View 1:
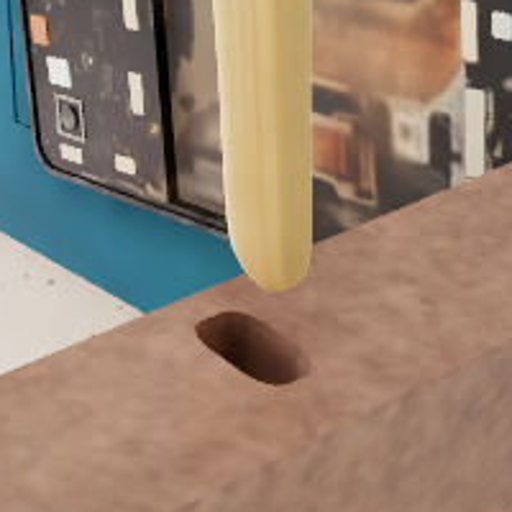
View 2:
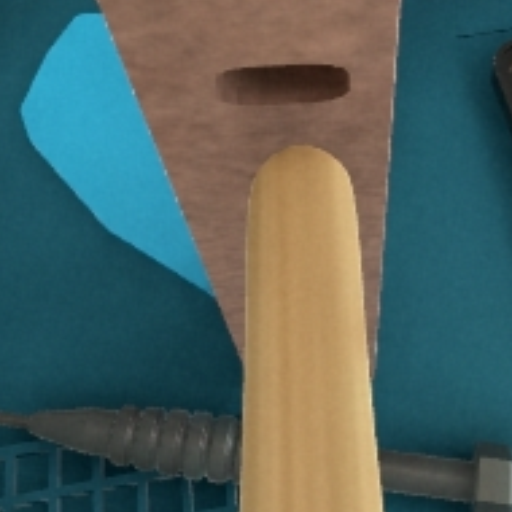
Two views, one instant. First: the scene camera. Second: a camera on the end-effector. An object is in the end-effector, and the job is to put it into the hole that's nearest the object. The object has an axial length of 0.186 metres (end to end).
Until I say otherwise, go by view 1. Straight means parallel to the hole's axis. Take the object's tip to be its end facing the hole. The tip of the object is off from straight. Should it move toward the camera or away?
toward
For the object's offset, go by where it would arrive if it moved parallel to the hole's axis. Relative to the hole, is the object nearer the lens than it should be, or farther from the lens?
Farther
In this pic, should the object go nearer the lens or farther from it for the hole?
Nearer
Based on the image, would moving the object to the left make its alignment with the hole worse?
No
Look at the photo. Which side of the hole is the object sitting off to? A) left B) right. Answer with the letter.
B
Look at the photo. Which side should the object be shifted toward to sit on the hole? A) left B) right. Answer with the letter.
A
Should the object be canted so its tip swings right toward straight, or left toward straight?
Left
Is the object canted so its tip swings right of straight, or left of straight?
Right
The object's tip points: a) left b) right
b
